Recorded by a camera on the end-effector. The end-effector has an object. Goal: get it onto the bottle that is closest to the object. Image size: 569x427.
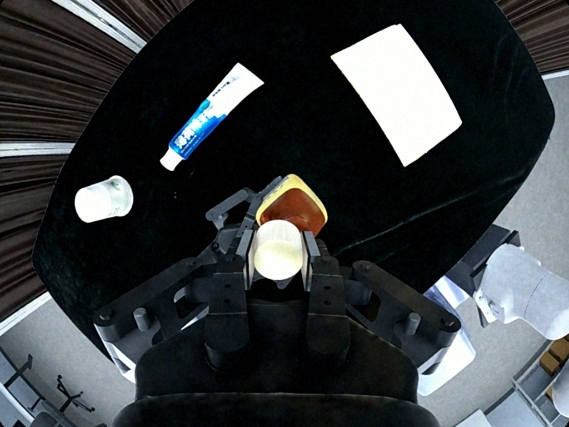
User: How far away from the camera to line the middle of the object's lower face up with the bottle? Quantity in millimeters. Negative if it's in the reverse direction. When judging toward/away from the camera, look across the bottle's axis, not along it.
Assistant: 3.5
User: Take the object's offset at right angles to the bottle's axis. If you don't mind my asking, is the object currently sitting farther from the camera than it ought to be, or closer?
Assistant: closer
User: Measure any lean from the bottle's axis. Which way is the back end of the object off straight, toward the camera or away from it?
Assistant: Away from the camera, by 13°.
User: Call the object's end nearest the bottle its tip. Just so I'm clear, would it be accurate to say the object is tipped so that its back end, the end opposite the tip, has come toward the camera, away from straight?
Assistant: No
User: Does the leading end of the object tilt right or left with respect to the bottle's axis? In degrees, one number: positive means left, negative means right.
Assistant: 0
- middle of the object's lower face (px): x=278, y=239
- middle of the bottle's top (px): x=296, y=238
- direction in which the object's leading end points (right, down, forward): [-0.01, -0.43, 0.90]
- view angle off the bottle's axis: 18 degrees
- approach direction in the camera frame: [0.00, -0.21, 0.98]
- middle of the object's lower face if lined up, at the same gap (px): x=296, y=243
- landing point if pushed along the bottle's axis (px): x=279, y=234
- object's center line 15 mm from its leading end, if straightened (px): x=278, y=247
